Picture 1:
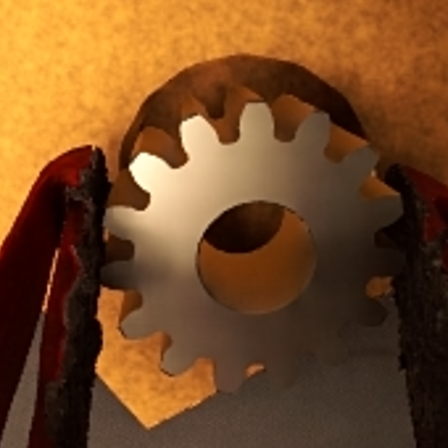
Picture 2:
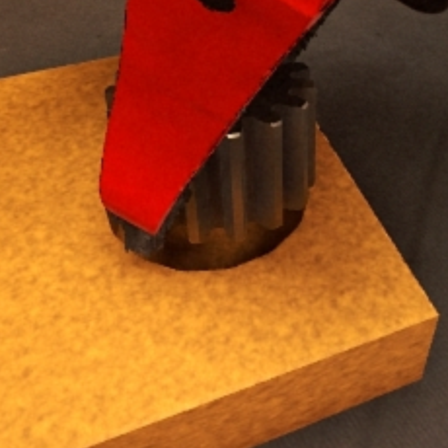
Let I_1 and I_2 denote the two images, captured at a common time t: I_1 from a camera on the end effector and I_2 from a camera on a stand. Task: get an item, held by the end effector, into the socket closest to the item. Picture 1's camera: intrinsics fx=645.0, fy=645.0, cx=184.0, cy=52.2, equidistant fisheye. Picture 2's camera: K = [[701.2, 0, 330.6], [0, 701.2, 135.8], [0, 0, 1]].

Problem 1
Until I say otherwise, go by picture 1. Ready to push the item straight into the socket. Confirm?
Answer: No. Tilt the item's tail end 8.5° to the left and 5.5° further from the camera, pivoting on its leading end. Shift the item 3 mm nearer to the camera. Then slide it straight in.
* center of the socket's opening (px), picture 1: [245, 185]
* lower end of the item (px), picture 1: [238, 210]
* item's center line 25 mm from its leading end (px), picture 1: [256, 259]
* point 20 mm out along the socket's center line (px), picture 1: [237, 224]
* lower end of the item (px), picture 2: [219, 182]
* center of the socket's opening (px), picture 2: [208, 189]
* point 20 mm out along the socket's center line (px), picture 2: [202, 124]
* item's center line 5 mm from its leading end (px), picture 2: [218, 163]
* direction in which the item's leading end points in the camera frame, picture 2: [-0.03, 0.85, 0.53]
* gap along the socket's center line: 4 mm
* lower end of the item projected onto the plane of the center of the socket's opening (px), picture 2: [220, 195]
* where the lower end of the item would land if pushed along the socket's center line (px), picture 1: [240, 202]
